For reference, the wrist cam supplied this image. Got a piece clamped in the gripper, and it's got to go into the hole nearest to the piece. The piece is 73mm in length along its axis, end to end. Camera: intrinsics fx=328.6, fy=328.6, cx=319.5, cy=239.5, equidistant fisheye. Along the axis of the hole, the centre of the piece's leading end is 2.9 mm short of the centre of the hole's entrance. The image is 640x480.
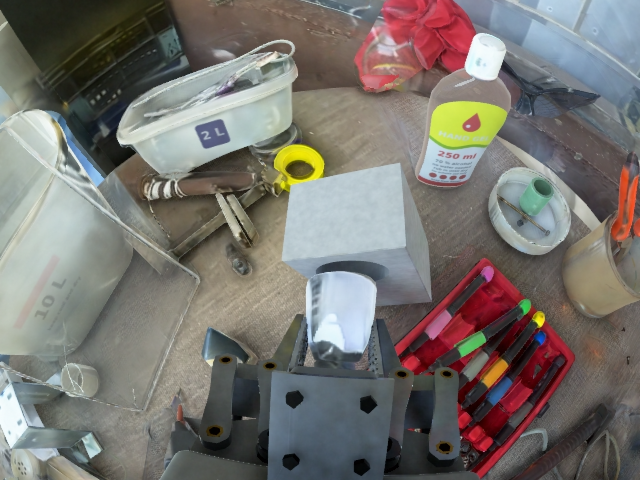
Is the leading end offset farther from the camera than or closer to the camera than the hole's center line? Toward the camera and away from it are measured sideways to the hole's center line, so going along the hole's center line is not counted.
Farther
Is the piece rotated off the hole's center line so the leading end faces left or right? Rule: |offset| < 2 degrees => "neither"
neither
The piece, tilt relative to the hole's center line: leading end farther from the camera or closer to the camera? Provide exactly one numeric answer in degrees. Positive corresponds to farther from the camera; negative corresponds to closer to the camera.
0.7
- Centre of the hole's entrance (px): (352, 273)
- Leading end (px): (341, 281)
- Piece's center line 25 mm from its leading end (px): (339, 320)
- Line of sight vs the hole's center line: 70.8 degrees
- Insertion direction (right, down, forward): [0.06, -0.91, 0.42]
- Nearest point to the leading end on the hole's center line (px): (352, 277)
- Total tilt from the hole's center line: 0.8 degrees
